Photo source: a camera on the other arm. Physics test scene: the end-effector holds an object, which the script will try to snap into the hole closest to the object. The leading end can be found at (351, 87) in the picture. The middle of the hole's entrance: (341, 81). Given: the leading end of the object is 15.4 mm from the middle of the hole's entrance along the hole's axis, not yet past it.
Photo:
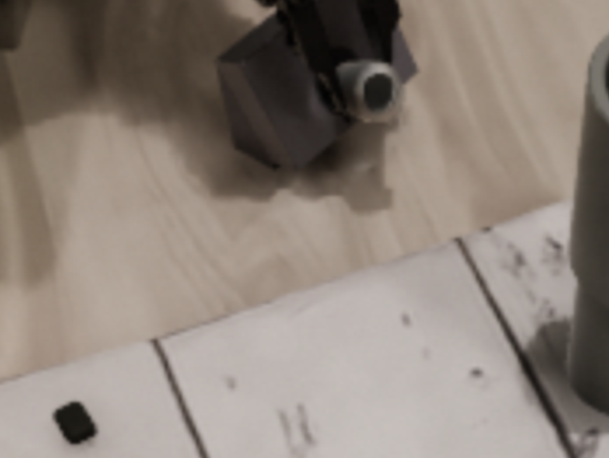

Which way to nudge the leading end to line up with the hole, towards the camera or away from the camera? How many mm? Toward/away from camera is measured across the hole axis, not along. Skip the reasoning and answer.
2.2 mm away

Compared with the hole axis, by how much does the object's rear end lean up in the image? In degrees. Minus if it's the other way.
0

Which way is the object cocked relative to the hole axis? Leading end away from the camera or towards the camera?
Away
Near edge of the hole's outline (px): (318, 76)
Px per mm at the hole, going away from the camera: 1.9
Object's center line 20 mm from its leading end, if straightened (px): (371, 92)
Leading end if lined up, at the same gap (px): (356, 84)
